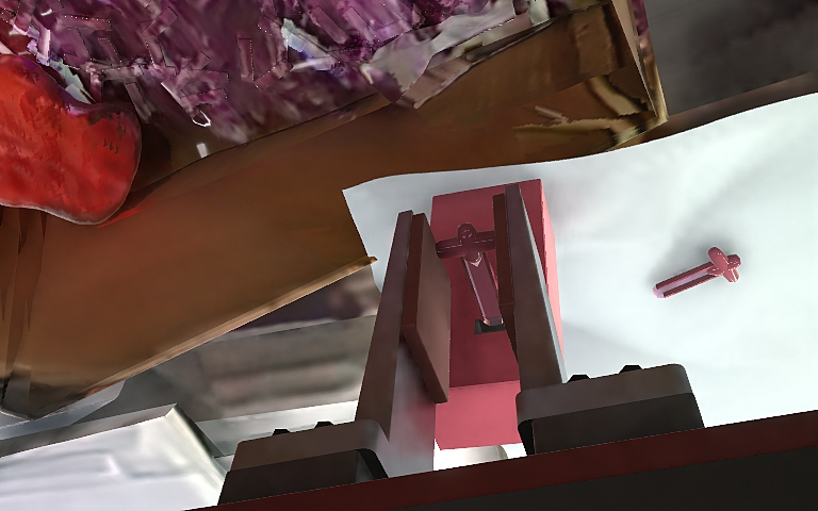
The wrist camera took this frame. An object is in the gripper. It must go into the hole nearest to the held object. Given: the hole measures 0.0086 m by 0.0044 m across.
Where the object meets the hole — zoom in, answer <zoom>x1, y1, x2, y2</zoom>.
<zoom>390, 210, 540, 360</zoom>
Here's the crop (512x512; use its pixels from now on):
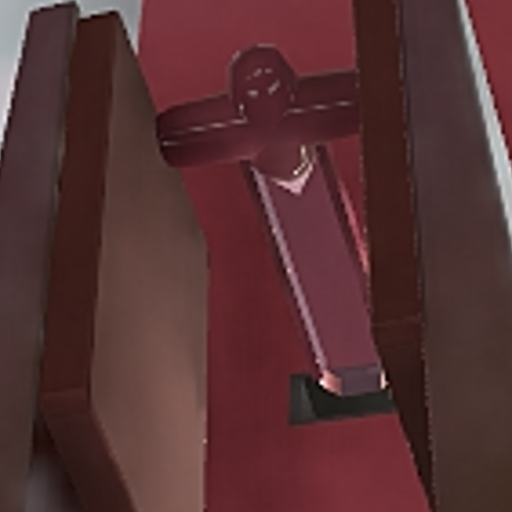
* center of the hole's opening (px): (355, 391)
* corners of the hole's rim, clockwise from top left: (301, 377), (409, 363), (409, 406), (300, 420)
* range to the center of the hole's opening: 20.3 cm
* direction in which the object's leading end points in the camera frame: [0.31, 0.80, 0.52]
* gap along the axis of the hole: 2.5 mm
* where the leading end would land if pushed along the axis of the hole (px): (368, 405)
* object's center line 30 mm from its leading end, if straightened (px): (269, 104)
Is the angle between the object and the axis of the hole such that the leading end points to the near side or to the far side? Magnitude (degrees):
near side, 9°
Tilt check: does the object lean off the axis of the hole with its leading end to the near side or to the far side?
near side
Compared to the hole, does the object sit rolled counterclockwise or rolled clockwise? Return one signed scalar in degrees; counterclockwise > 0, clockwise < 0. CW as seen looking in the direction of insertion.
1
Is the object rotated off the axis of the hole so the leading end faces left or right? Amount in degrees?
0°
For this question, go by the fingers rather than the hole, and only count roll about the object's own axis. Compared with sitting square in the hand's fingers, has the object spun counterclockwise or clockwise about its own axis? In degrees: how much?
clockwise, 2°
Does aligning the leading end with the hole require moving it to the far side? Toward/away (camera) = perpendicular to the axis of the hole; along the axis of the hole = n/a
yes
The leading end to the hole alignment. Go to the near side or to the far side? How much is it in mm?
far side, 1.8 mm
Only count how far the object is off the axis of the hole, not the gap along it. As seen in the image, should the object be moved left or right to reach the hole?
Left
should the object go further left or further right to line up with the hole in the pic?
further left
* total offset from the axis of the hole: 1.9 mm
